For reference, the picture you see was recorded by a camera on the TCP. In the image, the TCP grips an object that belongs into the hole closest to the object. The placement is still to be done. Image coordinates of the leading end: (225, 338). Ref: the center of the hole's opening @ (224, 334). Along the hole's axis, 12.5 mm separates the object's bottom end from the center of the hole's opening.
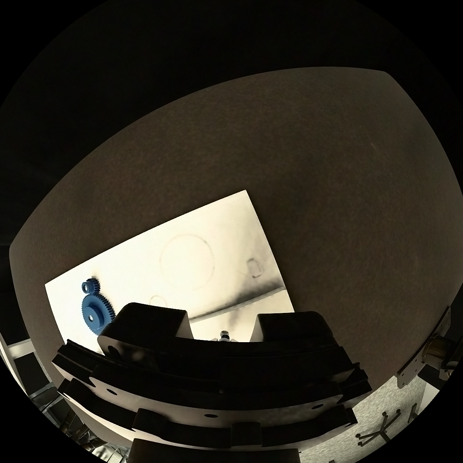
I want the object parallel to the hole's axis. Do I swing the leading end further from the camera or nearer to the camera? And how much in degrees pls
Unclear from this view: somewhere between 19° nearer and 11° further. I'd look again from closer, or from another side.
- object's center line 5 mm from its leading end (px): (225, 339)
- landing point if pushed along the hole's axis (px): (226, 332)

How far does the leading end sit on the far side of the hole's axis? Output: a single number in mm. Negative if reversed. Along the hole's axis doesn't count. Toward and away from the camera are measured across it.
-2
